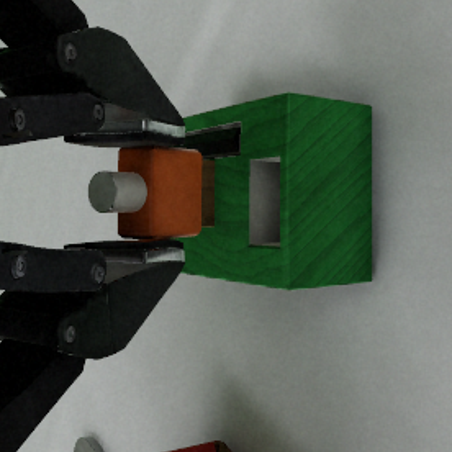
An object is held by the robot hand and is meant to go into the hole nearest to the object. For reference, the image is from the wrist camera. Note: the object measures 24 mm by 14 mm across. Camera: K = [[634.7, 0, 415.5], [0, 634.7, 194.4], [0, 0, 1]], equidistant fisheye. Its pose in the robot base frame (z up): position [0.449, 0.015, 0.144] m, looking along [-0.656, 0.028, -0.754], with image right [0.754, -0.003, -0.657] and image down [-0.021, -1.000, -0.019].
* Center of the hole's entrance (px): (262, 201)
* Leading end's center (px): (185, 192)
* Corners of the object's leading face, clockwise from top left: (168, 152), (204, 152), (203, 234), (167, 232)
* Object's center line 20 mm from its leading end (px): (142, 192)
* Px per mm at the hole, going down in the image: 3.4
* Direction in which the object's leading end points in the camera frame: [0.24, 0.00, 0.97]
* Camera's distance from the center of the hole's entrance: 19.0 cm
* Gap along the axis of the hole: 21.9 mm
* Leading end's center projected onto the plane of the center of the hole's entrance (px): (247, 194)

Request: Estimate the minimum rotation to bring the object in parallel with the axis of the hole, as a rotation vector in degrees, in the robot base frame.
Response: [-1, -27, 0]

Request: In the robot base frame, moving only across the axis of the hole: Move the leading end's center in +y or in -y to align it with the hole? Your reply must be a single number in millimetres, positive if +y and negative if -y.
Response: -2.4

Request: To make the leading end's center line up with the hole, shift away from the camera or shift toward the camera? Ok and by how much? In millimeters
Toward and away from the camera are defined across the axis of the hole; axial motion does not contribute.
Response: Toward, 8.0 mm

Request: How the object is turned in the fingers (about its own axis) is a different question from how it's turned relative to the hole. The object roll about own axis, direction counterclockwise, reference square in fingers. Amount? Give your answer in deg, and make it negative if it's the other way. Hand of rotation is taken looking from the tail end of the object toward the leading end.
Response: -1

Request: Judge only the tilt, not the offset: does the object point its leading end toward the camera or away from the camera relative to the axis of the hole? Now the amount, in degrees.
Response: Away, 27°
